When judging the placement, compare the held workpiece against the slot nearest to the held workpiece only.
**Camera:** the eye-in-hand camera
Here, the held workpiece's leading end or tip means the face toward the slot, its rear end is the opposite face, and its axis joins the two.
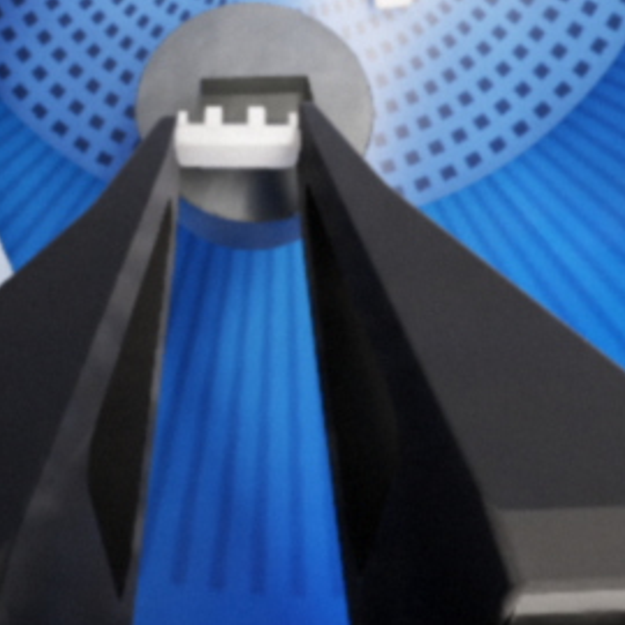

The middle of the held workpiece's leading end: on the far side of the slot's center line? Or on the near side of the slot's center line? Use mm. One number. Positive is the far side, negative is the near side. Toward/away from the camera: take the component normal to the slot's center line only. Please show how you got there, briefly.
Leading end at (237, 153), slot at (255, 96)
Gap along the axis ≈ 10.1 mm
Pushed straight in, it lands at (236, 171)
Its miss has a component of 75.4 px to the near side
Scale that way ≈ 4.12 px/mm
Offset = 75.4 / 4.12 = 18.3 mm
Answer: -18.3
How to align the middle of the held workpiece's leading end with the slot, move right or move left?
Right
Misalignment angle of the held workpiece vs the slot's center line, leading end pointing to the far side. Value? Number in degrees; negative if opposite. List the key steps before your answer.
If it were straight, the held workpiece would be seen about 21° from end-on
It's seen about 20° from end-on
Its rear end leans 21 - 20 = 1° to the near side, so its leading end points to the far side
Answer: +1
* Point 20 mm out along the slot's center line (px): (259, 53)
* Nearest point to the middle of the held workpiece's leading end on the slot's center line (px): (257, 76)
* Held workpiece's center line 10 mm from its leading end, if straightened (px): (238, 133)
